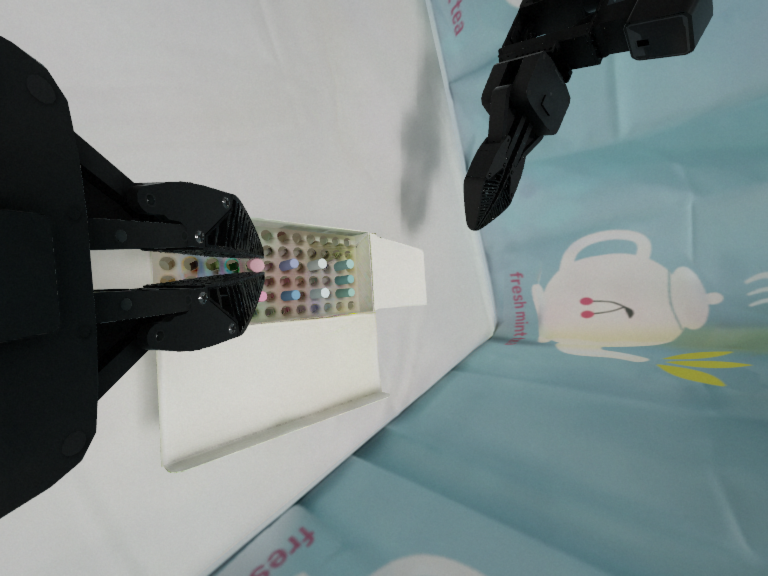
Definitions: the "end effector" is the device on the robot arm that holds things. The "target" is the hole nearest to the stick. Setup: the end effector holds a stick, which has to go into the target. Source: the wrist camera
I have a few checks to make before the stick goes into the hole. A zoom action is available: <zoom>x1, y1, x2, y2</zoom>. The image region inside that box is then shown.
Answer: <zoom>210, 230, 310, 330</zoom>
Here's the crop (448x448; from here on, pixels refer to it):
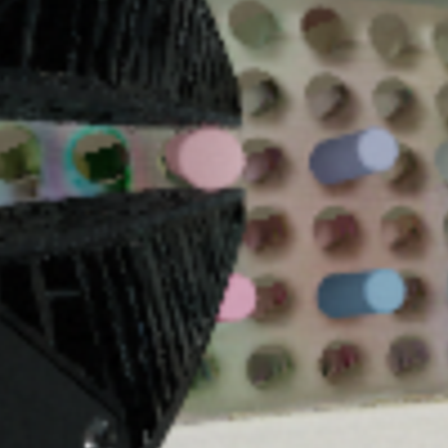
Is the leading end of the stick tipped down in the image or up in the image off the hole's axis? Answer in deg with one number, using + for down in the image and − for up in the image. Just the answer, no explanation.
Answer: -1
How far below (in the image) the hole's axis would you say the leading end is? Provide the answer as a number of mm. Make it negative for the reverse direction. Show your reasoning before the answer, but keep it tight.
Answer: Leading end at (192, 155), hole at (183, 159)
Gap along the axis ≈ 4.8 mm
Pushed straight in, it lands at (181, 159)
Its miss has a component of 1.3 px up in the image
Scale that way ≈ 5.89 px/mm
Offset = 1.3 / 5.89 = 0.2 mm
Answer: -0.2
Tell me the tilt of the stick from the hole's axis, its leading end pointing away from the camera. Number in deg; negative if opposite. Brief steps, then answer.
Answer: Leading end at (192, 155)
50 mm back along its center line: (204, 157)
If it were straight, that would be at (327, 114)
The difference has a component of 119.7 px towards the camera
At about 6.65 px/mm, that's 119.7 / 6.65 = 18.0 mm
Its back end leans asin(18.0 / 50) = 21° that way, so its leading end points away from the camera
Answer: 21
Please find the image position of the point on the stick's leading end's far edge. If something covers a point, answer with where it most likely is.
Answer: (218, 148)
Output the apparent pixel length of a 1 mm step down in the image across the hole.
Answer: 5.9
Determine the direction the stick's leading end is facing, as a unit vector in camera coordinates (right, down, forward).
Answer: [-0.40, -0.07, 0.91]
